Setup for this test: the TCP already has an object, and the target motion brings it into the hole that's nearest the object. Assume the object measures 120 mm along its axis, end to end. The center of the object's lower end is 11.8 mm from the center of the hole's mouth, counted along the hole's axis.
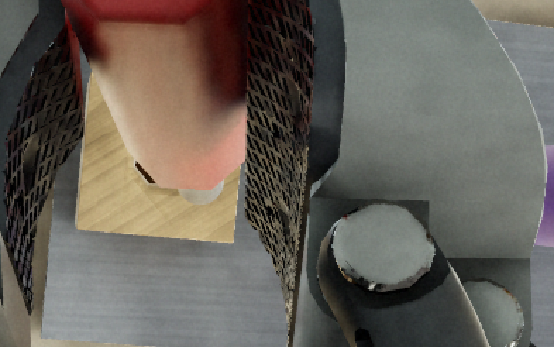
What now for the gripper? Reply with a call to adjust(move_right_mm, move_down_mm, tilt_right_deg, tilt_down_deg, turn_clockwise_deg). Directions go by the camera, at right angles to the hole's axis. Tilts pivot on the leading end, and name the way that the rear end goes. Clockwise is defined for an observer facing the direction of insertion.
adjust(-5.8, -4.7, 8, 11, 0)
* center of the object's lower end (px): [200, 182]
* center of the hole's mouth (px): [163, 158]
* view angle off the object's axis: 11 degrees
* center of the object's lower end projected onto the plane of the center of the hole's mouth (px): [193, 182]
